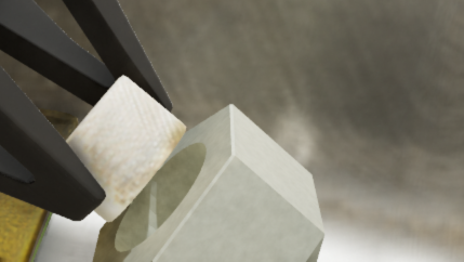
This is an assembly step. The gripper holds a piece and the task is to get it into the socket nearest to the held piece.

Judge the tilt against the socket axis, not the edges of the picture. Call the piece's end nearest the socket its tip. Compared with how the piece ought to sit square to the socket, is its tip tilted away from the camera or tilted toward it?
Toward it
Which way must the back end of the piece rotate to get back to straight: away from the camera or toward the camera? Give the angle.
Toward the camera, 11°
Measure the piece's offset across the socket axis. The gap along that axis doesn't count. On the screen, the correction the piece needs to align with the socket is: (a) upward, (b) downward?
(b) downward
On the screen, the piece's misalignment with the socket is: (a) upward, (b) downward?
(a) upward
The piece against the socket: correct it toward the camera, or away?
toward the camera
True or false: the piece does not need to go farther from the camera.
True
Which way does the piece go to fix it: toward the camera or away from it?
Toward the camera, 1.8 mm.
